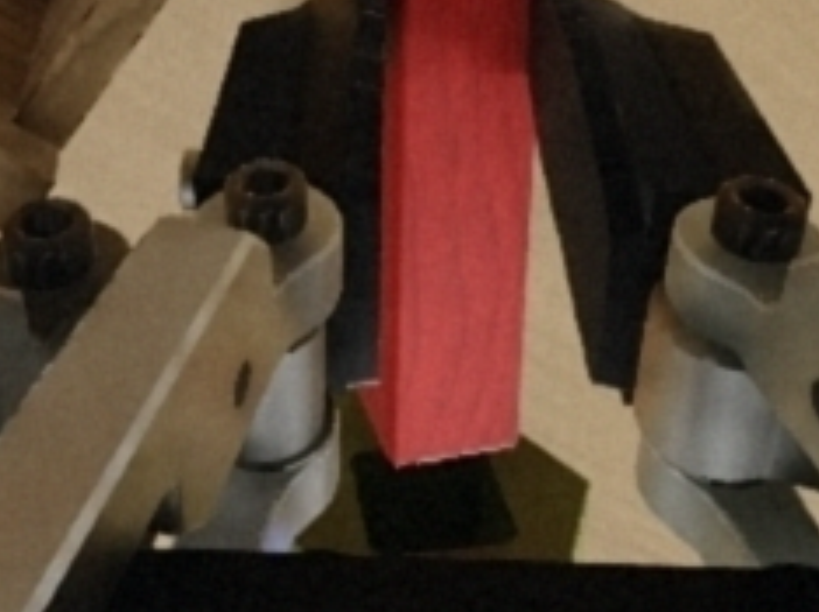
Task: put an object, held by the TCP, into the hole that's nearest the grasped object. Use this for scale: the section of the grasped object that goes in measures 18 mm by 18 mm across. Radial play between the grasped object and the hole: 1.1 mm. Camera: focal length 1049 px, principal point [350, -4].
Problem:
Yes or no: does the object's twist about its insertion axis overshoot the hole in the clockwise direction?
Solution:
No
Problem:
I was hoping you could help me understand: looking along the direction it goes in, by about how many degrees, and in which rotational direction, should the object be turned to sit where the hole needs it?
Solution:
6° clockwise
